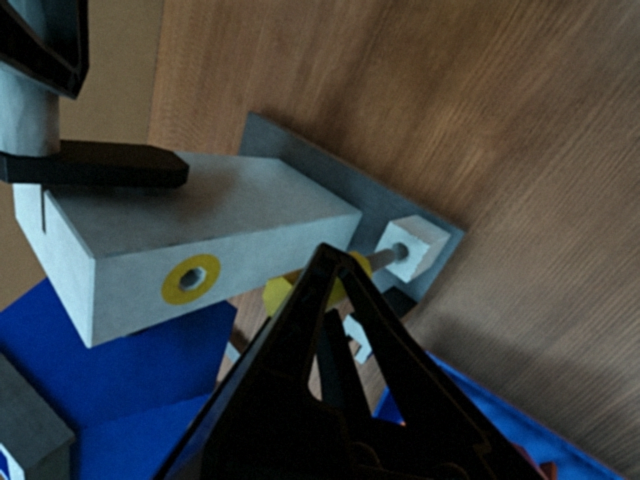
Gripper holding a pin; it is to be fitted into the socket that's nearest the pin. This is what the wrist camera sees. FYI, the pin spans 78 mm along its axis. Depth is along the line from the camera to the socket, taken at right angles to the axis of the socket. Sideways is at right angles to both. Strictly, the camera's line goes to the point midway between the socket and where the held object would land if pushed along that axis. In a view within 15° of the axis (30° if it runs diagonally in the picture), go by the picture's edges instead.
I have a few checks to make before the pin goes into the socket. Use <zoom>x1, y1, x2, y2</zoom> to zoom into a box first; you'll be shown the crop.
<zoom>340, 200, 440, 300</zoom>
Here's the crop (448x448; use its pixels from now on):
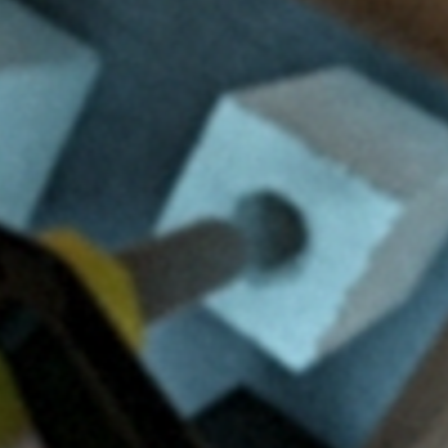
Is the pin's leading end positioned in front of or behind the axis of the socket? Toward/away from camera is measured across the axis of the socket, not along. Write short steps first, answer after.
Leading end at [233, 243], socket at [261, 233]
Gap along the axis ≈ 11.1 mm
Pushed straight in, it lands at [272, 225]
Its miss has a component of 13.4 px toward the viewer
Scale that way ≈ 7.86 px/mm
Offset = 13.4 / 7.86 = 1.7 mm
So: in front
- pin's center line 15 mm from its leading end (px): [171, 271]
